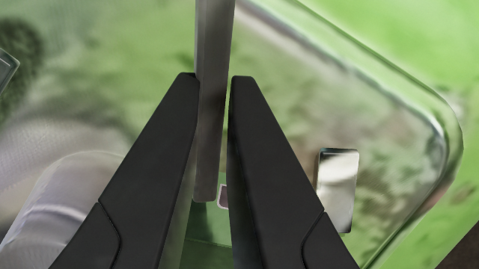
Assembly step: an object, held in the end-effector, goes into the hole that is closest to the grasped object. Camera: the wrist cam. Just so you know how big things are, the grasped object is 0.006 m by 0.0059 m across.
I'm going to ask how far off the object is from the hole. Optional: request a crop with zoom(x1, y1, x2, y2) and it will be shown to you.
zoom(110, 80, 280, 250)
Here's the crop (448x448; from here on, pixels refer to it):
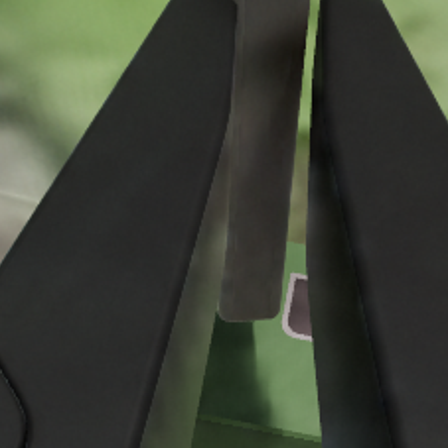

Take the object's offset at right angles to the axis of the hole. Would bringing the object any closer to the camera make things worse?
Yes

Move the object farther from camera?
Yes

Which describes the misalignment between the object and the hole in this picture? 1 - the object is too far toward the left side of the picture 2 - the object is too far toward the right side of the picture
1

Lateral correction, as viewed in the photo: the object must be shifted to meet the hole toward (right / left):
Right

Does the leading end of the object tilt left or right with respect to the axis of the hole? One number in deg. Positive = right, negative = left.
3.2

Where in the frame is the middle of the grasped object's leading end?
[247, 299]

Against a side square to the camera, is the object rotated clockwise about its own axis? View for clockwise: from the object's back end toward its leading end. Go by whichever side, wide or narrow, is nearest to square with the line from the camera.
no

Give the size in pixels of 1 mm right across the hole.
9.7

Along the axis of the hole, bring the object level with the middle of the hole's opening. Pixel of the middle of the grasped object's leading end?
[239, 342]

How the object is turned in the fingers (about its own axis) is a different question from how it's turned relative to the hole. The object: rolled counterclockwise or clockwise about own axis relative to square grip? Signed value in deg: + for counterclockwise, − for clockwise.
7.3

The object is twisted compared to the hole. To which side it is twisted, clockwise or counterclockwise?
Counterclockwise

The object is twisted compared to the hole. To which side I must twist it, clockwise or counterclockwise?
Clockwise

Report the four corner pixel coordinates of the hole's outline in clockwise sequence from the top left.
[295, 277], [358, 290], [350, 343], [285, 331]

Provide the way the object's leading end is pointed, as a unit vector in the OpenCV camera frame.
[-0.09, 0.62, 0.78]
